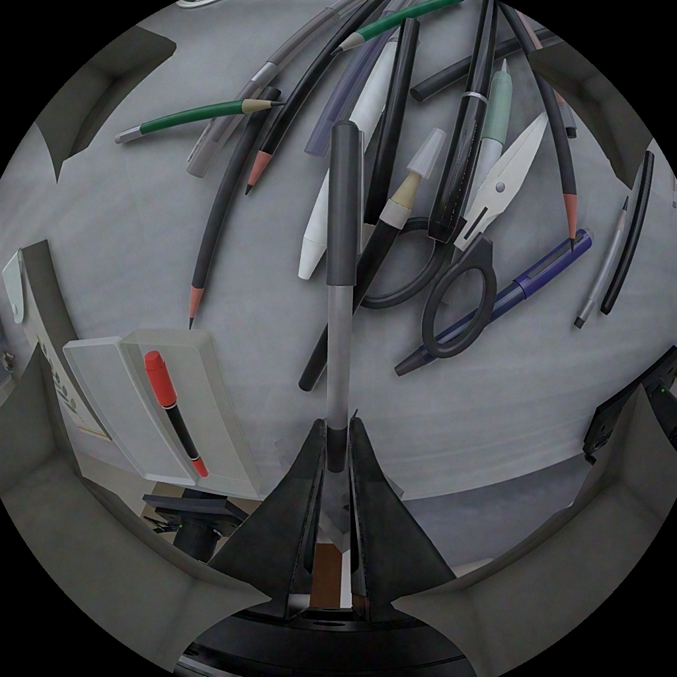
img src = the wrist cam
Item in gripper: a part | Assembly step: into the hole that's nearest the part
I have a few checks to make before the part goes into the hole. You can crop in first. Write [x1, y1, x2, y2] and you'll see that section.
[240, 380, 390, 530]
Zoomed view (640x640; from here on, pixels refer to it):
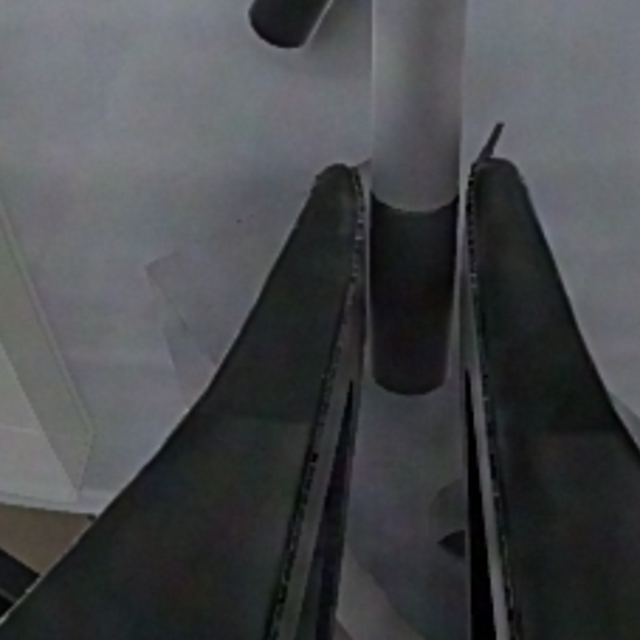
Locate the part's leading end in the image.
(410, 370)
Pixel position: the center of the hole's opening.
(476, 517)
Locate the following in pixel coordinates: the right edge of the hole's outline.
(526, 518)
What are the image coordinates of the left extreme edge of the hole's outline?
(427, 516)
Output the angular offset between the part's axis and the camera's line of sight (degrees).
47°
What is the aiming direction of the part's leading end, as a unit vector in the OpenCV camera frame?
[-0.02, 0.97, 0.25]
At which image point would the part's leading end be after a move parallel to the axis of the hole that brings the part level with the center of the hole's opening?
(411, 458)
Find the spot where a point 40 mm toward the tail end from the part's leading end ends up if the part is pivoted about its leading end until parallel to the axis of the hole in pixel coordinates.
(406, 102)
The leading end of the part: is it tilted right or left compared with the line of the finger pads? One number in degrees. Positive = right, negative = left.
0
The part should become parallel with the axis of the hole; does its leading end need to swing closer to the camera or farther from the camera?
Farther
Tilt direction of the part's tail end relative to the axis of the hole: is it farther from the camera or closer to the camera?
Farther
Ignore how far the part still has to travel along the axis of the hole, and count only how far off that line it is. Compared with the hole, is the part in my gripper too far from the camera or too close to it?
It's too far from the camera.
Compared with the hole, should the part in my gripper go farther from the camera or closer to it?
It should go closer to the camera.
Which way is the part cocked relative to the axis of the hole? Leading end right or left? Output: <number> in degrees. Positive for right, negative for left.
-1
